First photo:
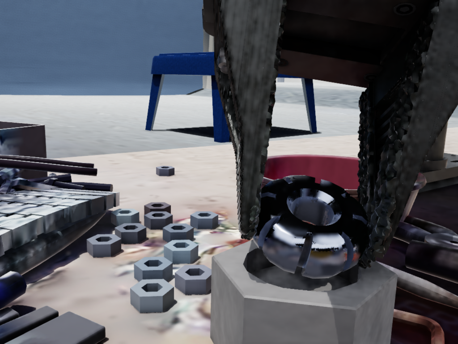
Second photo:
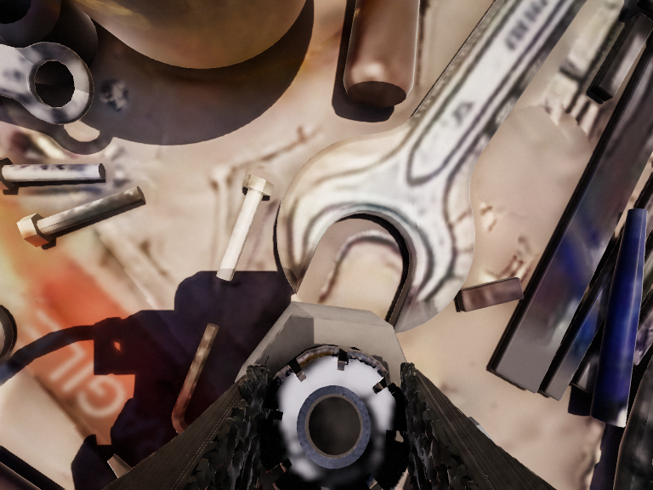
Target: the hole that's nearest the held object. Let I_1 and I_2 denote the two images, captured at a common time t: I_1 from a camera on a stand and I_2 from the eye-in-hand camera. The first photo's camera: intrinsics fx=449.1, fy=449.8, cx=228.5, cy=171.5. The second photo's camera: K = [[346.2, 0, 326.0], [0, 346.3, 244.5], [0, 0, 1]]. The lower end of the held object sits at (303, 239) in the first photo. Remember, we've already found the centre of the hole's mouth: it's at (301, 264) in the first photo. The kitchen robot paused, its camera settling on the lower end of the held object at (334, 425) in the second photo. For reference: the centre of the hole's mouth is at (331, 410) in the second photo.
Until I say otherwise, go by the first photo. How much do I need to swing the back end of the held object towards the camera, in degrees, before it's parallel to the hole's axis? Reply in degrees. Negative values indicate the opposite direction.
-24.4
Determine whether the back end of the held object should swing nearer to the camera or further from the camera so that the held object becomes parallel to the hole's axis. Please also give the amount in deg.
24.4 degrees further
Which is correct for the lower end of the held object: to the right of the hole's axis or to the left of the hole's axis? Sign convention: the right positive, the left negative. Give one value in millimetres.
+0.1
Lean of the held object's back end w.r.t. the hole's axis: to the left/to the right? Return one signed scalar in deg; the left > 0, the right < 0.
-10.3
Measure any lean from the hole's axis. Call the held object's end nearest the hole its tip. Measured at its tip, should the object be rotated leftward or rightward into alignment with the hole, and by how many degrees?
Rightward, 10.3°
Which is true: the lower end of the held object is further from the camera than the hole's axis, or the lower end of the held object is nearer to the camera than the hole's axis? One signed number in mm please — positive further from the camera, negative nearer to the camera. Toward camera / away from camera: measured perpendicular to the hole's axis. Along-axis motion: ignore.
+0.1
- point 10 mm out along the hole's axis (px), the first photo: (303, 237)
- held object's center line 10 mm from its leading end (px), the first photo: (310, 218)
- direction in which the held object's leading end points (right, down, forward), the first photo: [-0.13, 0.79, 0.60]
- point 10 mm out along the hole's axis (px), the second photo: (335, 426)
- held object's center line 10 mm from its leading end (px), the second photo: (333, 424)
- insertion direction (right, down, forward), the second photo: [-0.10, 0.04, 0.99]
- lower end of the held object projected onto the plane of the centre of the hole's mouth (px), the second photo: (330, 410)
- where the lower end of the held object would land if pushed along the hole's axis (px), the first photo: (301, 264)
